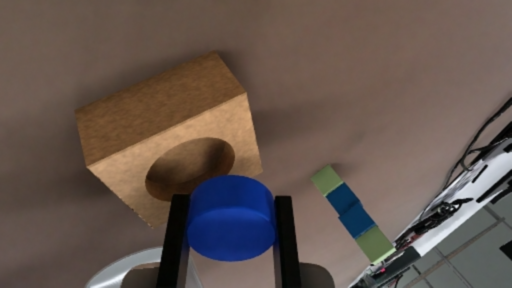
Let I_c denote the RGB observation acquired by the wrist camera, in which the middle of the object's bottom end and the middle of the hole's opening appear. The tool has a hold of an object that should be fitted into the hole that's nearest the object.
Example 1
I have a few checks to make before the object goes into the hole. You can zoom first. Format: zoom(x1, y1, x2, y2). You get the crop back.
zoom(80, 38, 330, 288)
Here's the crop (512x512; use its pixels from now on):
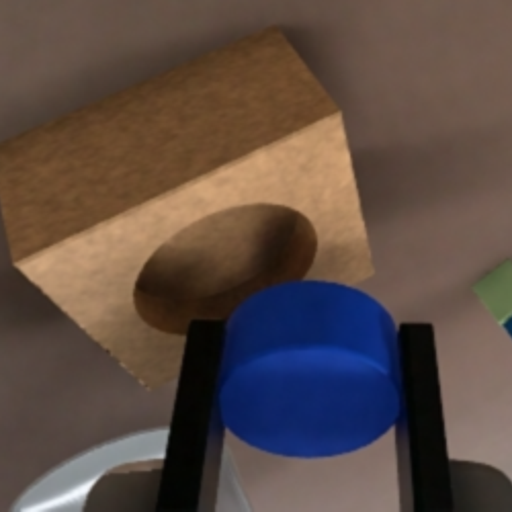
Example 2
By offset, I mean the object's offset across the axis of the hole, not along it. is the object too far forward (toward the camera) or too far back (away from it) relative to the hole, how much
too far back, 19.9 mm
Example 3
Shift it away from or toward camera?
Toward
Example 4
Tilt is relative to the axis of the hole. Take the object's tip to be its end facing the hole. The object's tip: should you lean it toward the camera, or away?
toward
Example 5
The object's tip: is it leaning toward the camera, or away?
away
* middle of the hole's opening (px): (231,274)
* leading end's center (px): (311,342)
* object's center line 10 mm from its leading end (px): (310,379)
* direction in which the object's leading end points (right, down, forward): [-0.03, -0.62, 0.78]
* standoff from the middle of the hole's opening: 12.1 mm
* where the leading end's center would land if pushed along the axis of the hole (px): (289,301)
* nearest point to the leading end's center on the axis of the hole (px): (253,319)
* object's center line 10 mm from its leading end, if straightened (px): (331,380)
